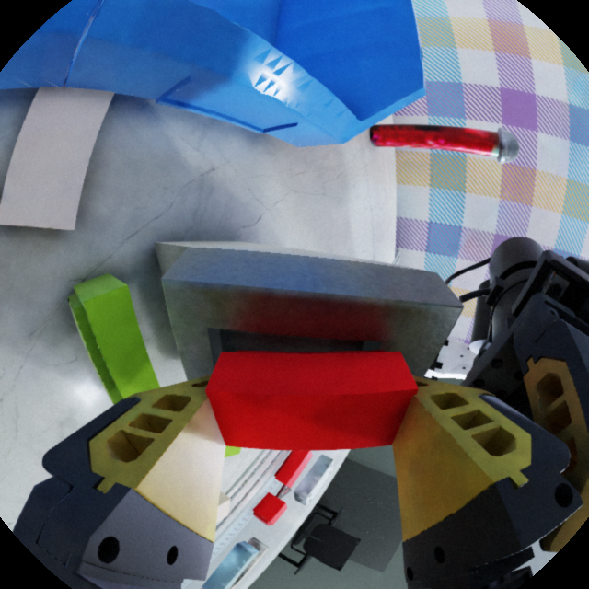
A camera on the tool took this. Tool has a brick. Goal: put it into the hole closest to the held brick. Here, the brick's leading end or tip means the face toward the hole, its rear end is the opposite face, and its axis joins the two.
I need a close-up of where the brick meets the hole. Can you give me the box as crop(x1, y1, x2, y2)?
crop(120, 229, 480, 589)
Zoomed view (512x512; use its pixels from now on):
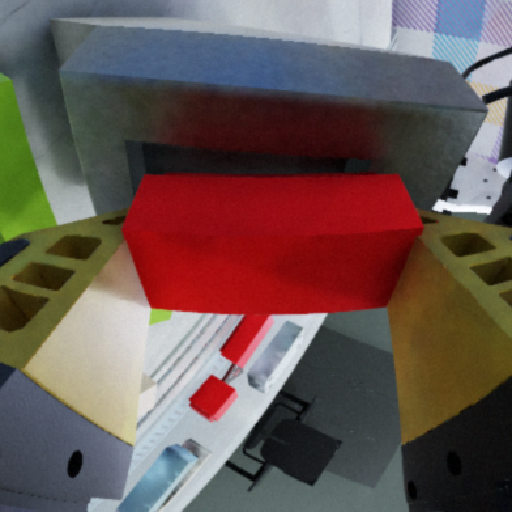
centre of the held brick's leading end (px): [270, 211]
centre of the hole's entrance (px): [244, 194]
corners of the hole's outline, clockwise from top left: [124, 139], [372, 159], [339, 230], [137, 216]
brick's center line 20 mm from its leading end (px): [272, 268]
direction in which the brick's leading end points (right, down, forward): [0.03, -0.42, 0.91]
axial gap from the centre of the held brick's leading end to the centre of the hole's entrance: 4.0 mm
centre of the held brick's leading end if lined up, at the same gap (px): [244, 205]
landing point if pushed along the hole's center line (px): [270, 200]
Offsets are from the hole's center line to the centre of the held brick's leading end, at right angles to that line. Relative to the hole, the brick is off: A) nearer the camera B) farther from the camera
B
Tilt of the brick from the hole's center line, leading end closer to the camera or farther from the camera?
farther
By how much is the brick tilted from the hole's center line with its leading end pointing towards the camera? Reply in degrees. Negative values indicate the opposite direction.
-8.9
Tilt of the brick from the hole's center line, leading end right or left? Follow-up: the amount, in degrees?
right, 0.7°
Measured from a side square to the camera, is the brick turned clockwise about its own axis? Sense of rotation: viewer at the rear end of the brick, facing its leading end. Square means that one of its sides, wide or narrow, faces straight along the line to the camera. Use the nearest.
yes
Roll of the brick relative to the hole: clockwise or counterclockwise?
counterclockwise
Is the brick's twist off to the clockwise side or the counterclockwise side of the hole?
counterclockwise
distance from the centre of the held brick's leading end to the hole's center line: 7.7 mm
